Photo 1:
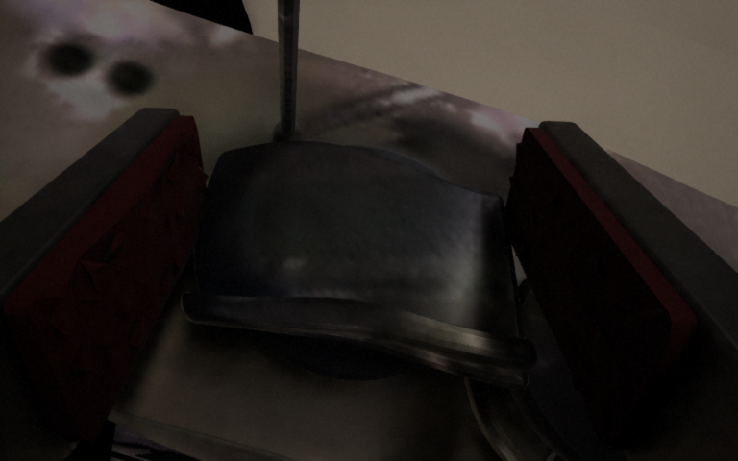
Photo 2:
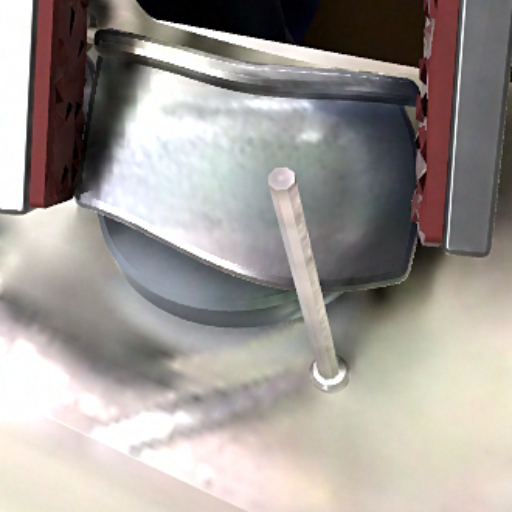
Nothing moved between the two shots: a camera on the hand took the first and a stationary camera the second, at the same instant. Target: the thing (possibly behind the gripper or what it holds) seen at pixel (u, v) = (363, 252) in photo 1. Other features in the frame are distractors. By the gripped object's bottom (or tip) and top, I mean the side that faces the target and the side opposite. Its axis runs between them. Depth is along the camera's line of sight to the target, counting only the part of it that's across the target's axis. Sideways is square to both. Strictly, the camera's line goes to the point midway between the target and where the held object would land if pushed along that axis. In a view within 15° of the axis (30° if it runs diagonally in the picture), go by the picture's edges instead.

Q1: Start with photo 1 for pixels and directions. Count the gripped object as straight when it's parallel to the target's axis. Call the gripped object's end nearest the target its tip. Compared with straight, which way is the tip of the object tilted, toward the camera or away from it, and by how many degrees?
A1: Toward the camera, 5°
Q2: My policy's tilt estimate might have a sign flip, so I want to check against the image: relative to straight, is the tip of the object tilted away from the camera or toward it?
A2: The tip is tilted toward the camera.
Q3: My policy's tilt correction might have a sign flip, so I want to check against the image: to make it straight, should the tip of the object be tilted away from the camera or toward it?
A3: The tip should be tilted away from the camera.
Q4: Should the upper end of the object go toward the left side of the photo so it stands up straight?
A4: No
